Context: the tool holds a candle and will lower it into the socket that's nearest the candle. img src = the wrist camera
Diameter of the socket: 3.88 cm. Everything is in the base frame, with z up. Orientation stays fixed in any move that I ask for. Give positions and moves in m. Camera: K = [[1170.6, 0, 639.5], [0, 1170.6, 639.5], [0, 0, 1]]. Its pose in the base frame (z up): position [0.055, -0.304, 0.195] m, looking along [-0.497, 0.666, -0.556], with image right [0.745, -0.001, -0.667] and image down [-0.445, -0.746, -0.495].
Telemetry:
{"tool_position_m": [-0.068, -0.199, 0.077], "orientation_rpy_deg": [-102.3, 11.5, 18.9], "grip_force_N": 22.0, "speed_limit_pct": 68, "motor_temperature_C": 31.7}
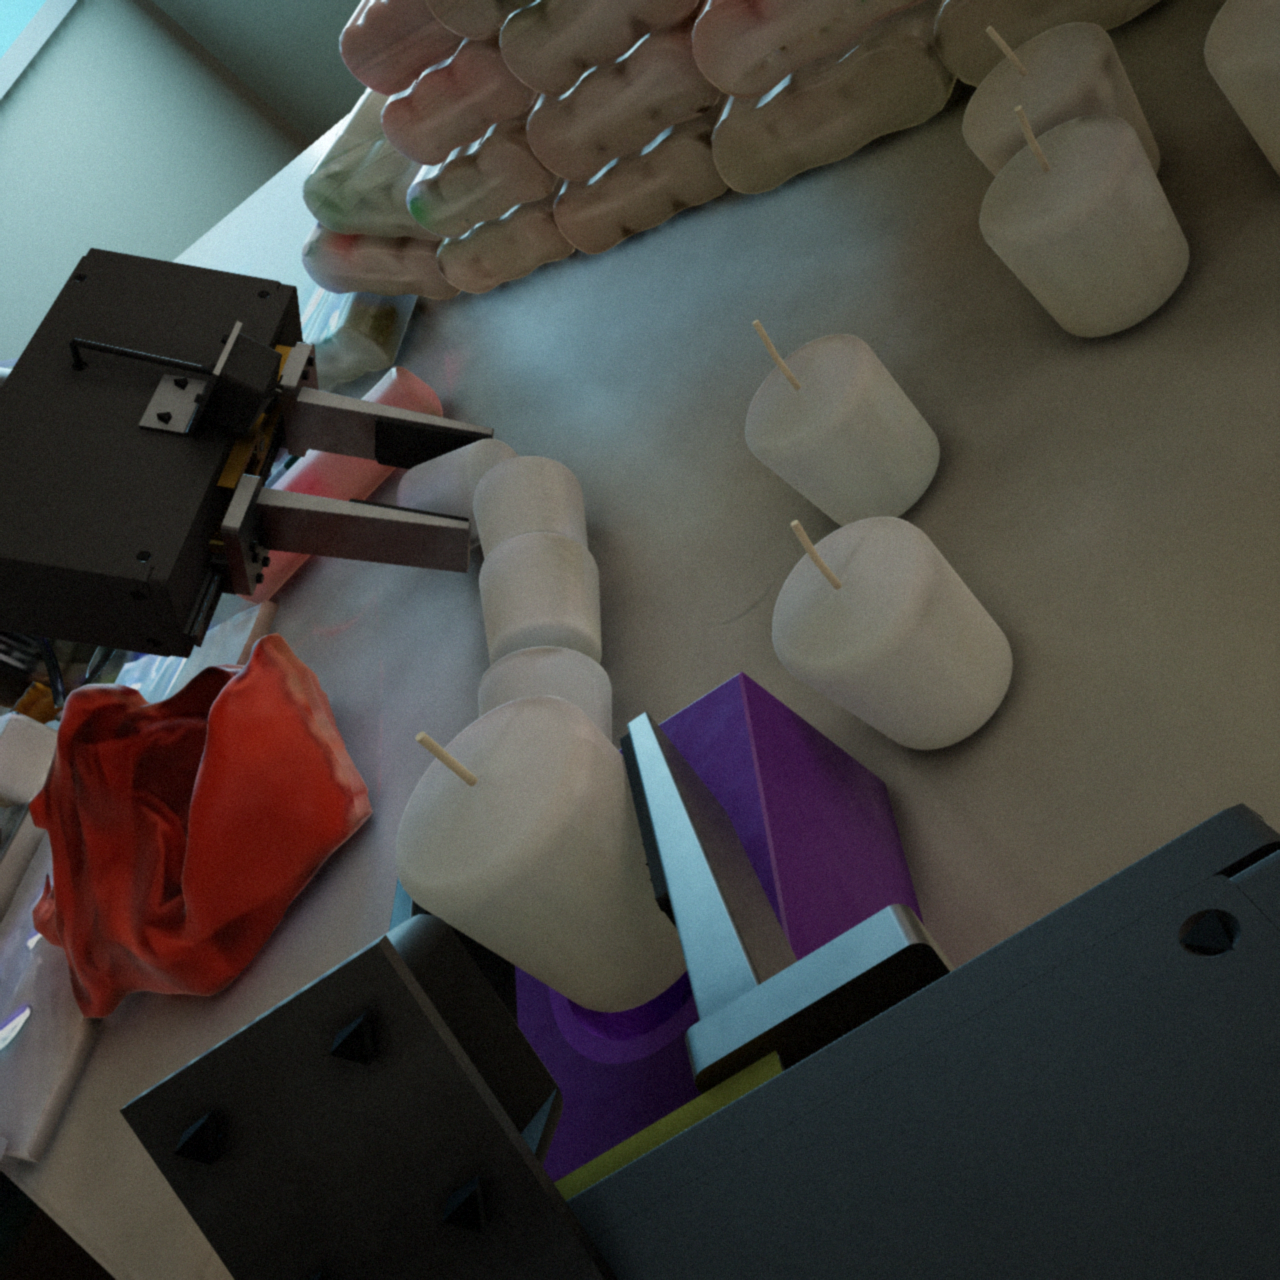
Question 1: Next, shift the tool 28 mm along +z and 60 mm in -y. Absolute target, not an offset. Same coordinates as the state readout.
[-0.068, -0.259, 0.105]
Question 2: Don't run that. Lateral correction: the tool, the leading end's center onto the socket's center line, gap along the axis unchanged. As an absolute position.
[-0.074, -0.196, 0.077]
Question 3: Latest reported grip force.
22.0 N
